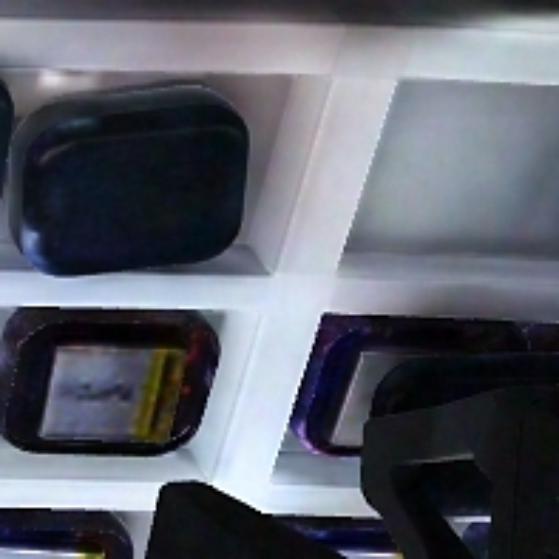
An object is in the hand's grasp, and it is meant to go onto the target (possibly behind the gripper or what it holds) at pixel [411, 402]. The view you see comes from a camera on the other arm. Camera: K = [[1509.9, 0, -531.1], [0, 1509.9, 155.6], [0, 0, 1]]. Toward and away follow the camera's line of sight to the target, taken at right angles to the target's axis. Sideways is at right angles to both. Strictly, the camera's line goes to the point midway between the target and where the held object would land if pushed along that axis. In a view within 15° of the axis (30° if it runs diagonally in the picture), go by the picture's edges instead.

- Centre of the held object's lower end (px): x=473, y=435
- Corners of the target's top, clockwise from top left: x=363, y=351, x=496, y=355, x=458, y=452, x=329, y=448
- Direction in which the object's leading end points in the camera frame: [0.00, -0.28, 0.96]
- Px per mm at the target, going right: 4.8
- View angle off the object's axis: 42°
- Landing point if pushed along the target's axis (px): x=433, y=392

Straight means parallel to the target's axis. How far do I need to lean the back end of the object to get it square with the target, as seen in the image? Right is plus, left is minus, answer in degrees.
-8°

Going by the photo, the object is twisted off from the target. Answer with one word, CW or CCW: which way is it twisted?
CCW

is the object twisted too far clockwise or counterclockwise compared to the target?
counterclockwise

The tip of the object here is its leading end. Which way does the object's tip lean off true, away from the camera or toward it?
Away
